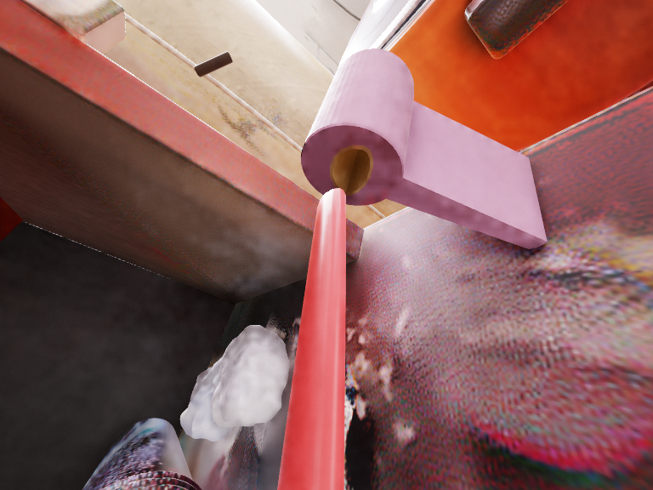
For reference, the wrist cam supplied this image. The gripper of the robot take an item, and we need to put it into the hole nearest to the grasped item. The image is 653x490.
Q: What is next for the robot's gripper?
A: Swing the item's rear end 9° to the left and 11° away from the viewer, pivoting on its leading end. Move the item 2.5 mm to the right and 7.1 mm away from the viewer. Then push it straight in.
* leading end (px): [330, 206]
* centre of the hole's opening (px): [349, 172]
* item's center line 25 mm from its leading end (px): [324, 292]
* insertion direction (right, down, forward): [0.24, -0.84, 0.48]
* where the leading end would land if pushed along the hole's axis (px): [347, 152]
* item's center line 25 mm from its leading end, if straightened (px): [302, 297]
